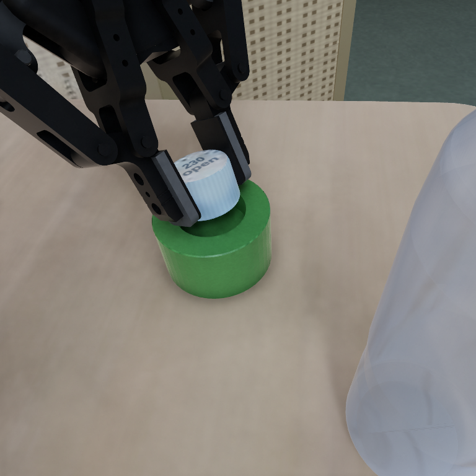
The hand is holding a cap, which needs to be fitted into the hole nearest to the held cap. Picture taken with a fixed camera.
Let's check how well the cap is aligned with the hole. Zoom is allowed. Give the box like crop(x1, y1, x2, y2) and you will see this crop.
crop(120, 140, 260, 280)
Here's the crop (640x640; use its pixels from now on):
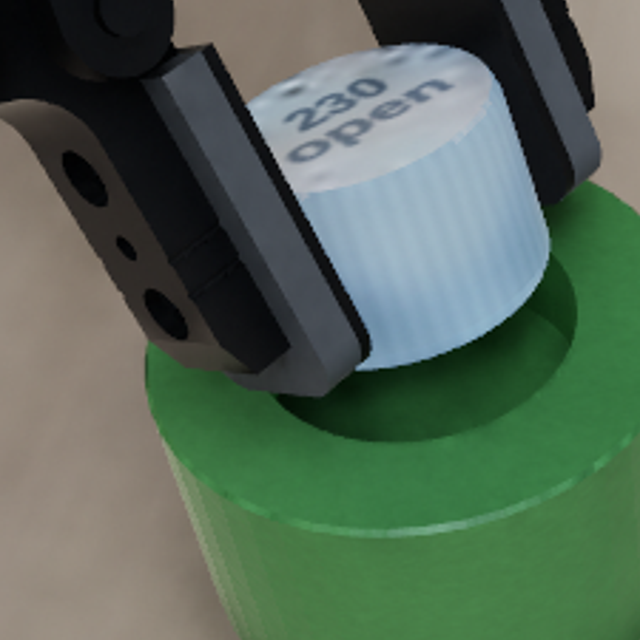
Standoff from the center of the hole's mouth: 5 mm
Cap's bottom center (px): (409, 282)
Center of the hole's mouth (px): (414, 321)
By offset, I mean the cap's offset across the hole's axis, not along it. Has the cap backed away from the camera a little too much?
Yes
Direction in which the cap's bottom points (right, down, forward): [0.24, 0.76, 0.61]
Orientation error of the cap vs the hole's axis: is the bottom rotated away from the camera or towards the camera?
Towards
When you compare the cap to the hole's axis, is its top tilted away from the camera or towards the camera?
Away
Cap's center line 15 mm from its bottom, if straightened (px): (390, 182)
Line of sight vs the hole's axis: 47°
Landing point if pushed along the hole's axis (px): (415, 315)
